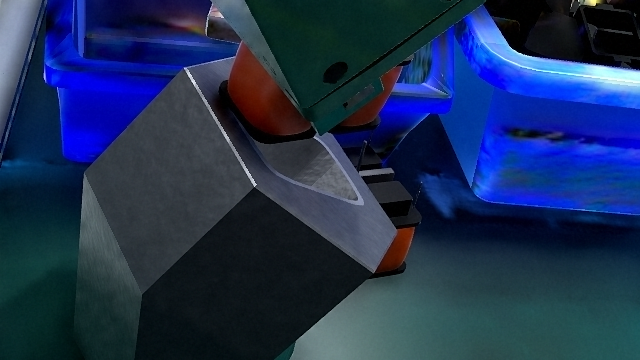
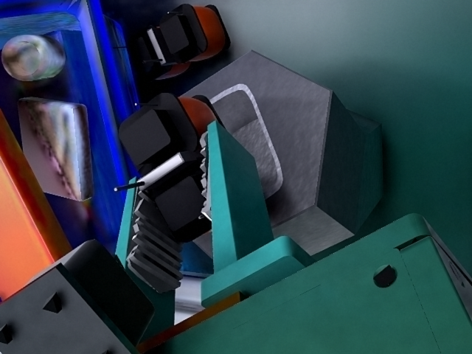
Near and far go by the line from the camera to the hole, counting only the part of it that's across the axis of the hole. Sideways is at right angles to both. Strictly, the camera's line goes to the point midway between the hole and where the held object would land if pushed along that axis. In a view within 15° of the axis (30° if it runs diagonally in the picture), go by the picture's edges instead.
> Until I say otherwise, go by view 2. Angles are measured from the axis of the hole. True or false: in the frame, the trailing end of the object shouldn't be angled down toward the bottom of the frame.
True
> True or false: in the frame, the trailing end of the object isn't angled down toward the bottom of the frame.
False
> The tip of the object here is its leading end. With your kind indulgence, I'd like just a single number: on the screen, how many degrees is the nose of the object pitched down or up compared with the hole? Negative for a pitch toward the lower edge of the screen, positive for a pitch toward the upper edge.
+17°
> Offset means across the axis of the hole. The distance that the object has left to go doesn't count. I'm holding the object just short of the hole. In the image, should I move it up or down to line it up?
up
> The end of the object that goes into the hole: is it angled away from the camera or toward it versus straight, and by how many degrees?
Away from the camera, 21°
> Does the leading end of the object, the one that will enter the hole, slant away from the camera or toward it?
away
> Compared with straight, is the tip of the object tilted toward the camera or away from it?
The tip is tilted 21° away from the camera.
